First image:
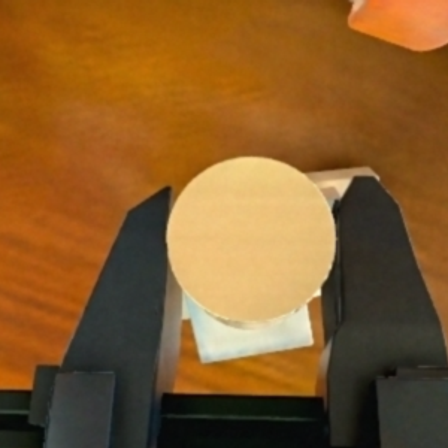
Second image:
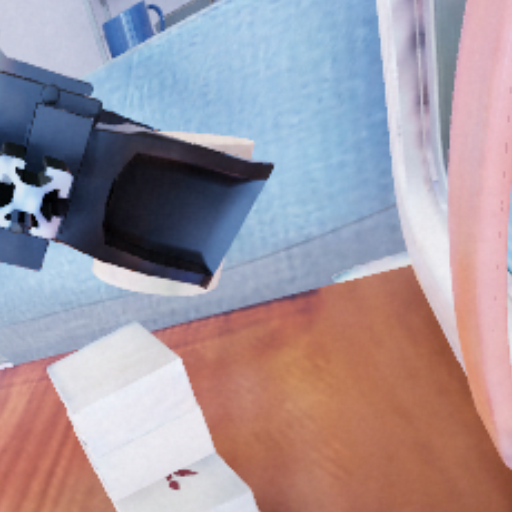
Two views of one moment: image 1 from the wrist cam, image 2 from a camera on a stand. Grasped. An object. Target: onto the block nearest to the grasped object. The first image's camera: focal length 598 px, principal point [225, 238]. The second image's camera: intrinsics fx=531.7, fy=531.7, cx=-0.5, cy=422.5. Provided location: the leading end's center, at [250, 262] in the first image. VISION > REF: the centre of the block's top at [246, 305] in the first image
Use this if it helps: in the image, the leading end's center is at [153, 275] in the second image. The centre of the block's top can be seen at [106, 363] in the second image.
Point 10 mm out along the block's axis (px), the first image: [247, 323]
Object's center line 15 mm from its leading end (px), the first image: [250, 251]
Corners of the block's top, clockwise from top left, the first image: [176, 264], [296, 242], [314, 346], [200, 365]
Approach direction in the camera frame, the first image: [0.02, -0.32, 0.95]
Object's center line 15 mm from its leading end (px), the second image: [166, 210]
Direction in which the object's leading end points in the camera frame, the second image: [-0.04, 0.84, 0.54]
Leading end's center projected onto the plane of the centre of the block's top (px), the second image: [174, 335]
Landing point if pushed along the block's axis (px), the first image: [249, 237]
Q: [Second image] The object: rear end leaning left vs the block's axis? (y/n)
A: No
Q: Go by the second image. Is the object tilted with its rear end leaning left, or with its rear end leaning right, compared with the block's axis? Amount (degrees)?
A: 29° right
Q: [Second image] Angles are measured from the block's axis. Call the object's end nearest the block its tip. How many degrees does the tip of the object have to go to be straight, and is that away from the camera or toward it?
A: 2°, away from the camera
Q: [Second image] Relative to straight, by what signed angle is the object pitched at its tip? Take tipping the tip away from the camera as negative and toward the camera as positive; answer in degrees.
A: +2°
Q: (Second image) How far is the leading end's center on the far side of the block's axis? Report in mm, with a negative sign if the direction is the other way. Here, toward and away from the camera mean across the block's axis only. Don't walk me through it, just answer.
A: 0
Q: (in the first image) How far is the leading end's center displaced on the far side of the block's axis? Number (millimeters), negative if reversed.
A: -19
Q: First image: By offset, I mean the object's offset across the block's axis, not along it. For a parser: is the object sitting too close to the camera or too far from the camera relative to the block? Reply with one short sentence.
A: It is too close to the camera.
